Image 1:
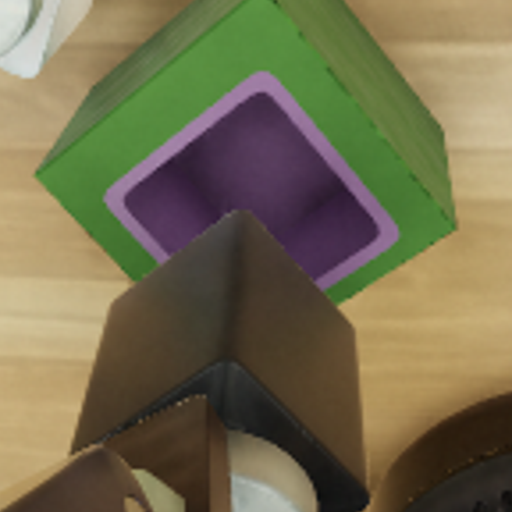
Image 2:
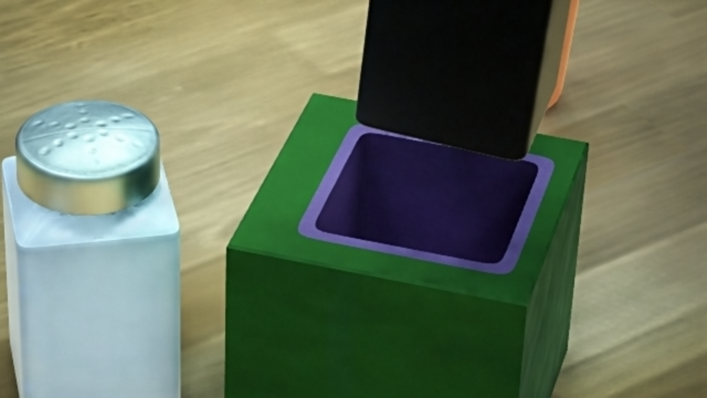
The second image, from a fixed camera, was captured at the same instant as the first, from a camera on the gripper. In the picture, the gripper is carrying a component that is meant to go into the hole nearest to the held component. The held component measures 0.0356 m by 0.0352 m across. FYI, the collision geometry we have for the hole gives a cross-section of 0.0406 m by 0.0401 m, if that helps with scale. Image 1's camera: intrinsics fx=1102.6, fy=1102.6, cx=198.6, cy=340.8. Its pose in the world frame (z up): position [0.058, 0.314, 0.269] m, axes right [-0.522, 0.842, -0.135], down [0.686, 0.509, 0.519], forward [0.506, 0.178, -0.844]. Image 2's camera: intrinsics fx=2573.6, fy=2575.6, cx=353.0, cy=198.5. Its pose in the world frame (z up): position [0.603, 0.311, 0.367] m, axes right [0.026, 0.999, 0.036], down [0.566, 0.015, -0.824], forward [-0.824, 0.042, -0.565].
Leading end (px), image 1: [232, 316]
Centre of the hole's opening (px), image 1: [250, 216]
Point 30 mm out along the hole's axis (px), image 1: [234, 284]
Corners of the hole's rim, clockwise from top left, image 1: [116, 199], [263, 84], [386, 233], [238, 331]
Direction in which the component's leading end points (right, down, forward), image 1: [0.07, -0.54, 0.84]
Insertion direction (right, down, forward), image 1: [0.14, -0.52, 0.84]
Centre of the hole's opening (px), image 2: [428, 195]
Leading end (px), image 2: [457, 105]
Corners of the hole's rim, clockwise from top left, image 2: [362, 130], [541, 163], [500, 266], [310, 229]
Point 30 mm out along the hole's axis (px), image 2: [436, 76]
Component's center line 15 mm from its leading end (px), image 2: [466, 42]
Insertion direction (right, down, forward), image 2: [-0.04, 0.82, 0.57]
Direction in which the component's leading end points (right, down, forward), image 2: [-0.10, 0.83, 0.55]
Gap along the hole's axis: 28 mm
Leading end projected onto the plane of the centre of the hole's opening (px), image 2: [449, 216]
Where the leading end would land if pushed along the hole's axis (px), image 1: [246, 252]

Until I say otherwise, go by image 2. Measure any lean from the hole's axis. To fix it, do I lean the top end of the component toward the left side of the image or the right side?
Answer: Left side

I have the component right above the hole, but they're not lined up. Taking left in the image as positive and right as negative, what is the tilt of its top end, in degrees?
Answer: -4°

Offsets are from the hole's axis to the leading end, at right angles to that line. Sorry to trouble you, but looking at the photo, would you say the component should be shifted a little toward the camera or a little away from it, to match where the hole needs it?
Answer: away

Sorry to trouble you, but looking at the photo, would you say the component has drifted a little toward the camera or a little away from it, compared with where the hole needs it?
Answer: toward

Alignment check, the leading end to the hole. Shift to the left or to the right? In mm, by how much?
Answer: 5 mm left

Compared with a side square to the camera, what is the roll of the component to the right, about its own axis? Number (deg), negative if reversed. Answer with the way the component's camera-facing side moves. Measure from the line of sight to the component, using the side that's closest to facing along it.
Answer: -9

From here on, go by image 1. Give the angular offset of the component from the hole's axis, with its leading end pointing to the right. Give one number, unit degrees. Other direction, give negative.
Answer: -4
